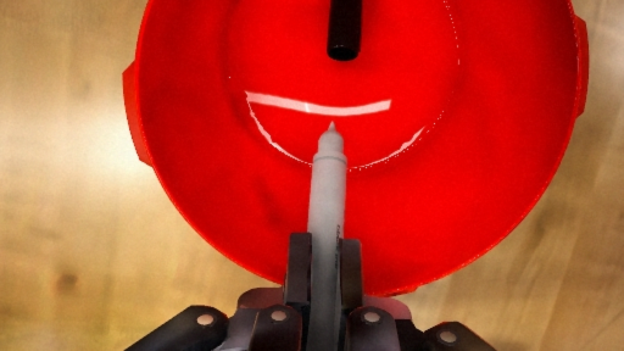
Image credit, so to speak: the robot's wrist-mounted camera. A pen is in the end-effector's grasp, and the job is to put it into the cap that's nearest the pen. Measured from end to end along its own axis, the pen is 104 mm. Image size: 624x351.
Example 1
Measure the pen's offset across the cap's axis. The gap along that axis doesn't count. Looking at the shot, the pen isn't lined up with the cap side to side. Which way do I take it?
Right
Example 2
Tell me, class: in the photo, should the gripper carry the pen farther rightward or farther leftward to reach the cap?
It should carry it farther rightward.
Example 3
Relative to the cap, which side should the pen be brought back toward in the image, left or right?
Right
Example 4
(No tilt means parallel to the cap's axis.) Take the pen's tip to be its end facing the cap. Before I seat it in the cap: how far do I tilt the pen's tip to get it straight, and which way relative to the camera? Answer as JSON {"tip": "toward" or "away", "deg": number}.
{"tip": "toward", "deg": 11}
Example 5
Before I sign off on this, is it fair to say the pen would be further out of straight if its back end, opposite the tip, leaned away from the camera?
No
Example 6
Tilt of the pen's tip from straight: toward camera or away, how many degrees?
Away, 11°
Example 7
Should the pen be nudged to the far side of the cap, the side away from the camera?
Yes
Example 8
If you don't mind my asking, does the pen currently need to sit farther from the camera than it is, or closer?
farther
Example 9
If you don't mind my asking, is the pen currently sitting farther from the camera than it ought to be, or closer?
closer
